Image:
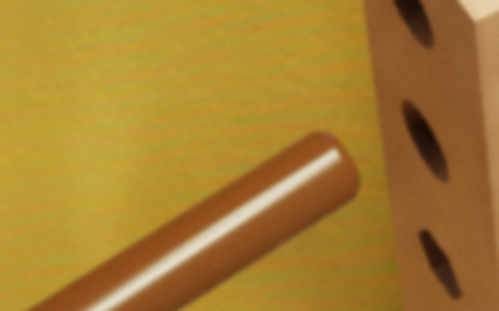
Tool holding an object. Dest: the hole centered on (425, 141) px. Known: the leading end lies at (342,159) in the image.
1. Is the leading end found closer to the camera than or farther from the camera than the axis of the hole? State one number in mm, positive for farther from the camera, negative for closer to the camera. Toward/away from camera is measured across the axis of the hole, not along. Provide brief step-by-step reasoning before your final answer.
Leading end at (342,159), hole at (425,141)
Gap along the axis ≈ 8.4 mm
Pushed straight in, it lands at (431,112)
Its miss has a component of 19.0 px closer to the camera
Scale that way ≈ 2.92 px/mm
Offset = 19.0 / 2.92 = 6.5 mm
Answer: -6.5
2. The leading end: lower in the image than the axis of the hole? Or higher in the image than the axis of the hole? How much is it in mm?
Higher, 1.8 mm
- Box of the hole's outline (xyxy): [401, 99, 449, 182]
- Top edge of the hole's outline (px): (403,99)
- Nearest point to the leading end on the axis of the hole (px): (337,187)
